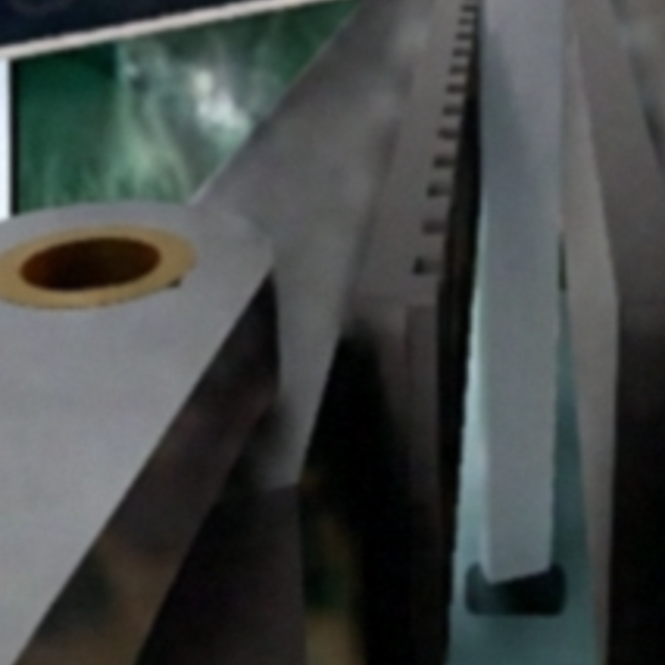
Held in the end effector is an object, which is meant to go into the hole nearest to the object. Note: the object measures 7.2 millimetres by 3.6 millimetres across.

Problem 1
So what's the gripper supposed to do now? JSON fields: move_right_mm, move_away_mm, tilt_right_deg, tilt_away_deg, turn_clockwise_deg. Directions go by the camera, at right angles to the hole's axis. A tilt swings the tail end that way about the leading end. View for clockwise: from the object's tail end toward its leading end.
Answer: {"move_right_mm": 0.1, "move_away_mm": 0.1, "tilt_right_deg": 0, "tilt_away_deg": 1, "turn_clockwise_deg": 17}

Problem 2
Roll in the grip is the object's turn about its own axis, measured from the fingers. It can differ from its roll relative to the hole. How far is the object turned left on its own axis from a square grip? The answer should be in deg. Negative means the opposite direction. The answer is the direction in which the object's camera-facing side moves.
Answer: -17

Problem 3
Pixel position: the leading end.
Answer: (515, 567)

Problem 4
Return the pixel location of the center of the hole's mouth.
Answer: (515, 588)

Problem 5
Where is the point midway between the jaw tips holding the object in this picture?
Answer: (521, 102)

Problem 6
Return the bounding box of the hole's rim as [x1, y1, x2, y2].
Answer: [463, 561, 567, 616]

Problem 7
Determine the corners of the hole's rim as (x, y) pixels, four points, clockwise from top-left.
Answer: (465, 561), (565, 563), (567, 616), (463, 615)

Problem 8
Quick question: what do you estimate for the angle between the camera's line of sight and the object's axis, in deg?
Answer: 41

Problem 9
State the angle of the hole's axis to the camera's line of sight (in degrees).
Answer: 42

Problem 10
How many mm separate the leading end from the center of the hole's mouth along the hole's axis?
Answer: 3 mm
